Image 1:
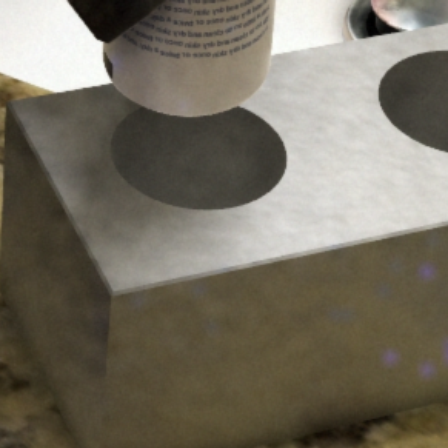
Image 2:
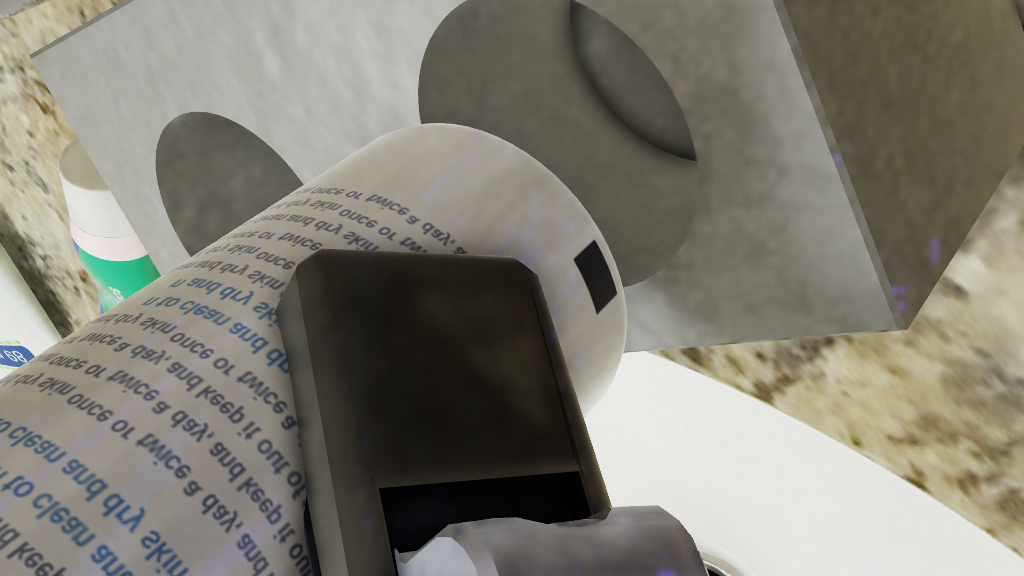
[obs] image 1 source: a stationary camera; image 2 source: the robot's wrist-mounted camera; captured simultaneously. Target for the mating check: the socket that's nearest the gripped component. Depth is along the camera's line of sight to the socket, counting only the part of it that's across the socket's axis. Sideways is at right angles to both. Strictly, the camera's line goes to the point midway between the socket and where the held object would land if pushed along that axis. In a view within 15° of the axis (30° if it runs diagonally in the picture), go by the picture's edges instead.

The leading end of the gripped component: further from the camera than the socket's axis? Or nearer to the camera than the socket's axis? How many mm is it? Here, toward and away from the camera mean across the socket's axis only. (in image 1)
Further, 4 mm
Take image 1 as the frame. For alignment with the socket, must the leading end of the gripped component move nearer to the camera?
Yes
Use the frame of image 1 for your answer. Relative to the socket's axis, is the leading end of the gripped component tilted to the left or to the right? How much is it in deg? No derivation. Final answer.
Right, 1.9°
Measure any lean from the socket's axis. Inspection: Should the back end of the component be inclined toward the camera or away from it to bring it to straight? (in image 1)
The back end should be inclined 2.6° away from the camera.
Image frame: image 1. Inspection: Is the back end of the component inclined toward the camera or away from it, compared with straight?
The back end is inclined 2.6° toward the camera.
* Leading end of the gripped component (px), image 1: [186, 69]
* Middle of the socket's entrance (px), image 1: [198, 152]
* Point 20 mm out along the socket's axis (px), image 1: [206, 82]
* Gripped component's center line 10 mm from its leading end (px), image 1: [187, 34]
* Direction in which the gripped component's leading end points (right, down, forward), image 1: [-0.09, 0.71, 0.70]
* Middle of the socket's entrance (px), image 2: [549, 148]
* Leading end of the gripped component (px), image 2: [489, 269]
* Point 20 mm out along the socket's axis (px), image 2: [451, 226]
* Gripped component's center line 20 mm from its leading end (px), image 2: [379, 364]
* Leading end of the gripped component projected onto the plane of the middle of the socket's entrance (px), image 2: [583, 187]
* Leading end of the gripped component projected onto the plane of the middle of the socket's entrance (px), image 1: [179, 138]
